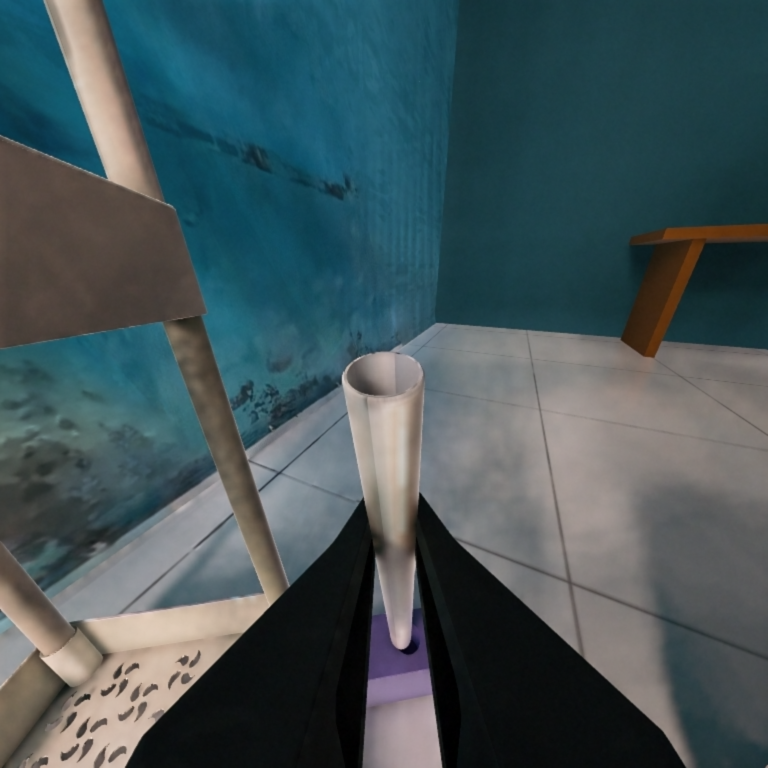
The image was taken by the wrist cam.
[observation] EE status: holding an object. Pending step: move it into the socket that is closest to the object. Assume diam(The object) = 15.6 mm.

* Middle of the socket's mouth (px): (407, 637)
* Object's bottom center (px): (400, 634)
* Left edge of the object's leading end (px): (390, 633)
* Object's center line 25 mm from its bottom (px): (400, 627)
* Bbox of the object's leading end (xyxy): [390, 621, 411, 649]
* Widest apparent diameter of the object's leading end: 28 px
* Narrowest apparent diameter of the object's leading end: 20 px
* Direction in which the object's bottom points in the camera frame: [0.05, 0.79, 0.61]
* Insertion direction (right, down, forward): [0.00, 0.91, 0.41]
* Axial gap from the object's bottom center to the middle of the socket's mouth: 5.4 mm
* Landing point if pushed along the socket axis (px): (400, 638)

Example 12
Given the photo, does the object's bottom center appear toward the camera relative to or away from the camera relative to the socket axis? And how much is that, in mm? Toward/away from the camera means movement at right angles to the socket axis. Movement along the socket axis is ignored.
Toward, 1.4 mm

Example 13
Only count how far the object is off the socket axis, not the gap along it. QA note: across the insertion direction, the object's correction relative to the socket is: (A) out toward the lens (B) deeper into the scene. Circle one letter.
B

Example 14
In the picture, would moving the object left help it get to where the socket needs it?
No

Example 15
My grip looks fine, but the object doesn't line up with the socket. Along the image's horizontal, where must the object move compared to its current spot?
To the right of it.

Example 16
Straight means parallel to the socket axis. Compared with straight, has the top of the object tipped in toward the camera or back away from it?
It has tipped 14 degrees in toward the camera.

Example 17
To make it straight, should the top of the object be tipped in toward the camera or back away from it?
It should be tipped 14 degrees back away from the camera.
